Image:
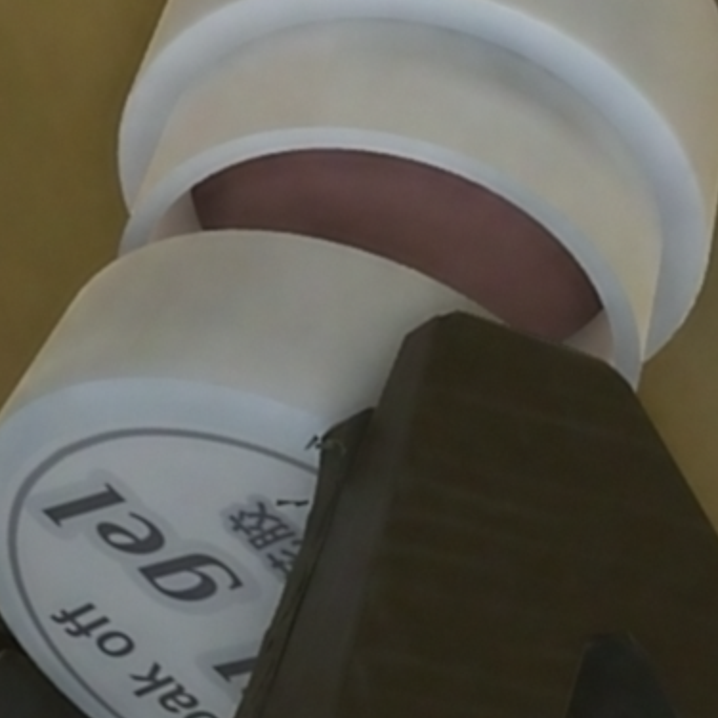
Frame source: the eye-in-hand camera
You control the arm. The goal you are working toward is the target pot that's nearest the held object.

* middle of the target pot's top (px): (372, 328)
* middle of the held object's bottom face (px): (342, 473)
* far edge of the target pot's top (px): (326, 492)
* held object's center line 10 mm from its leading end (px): (270, 613)
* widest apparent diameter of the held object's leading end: 644 px
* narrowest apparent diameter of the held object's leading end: 401 px
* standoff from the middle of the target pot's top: 8.3 mm
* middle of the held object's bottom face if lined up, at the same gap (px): (340, 441)
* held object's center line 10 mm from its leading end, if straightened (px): (300, 624)
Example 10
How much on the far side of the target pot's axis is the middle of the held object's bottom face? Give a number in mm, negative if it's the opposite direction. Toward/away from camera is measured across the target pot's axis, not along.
2.4
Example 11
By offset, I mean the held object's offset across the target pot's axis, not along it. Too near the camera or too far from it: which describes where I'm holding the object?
Too far from it.
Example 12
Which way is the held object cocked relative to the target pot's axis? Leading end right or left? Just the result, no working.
right
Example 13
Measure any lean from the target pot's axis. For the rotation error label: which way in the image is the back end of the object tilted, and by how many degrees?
Left, 9°
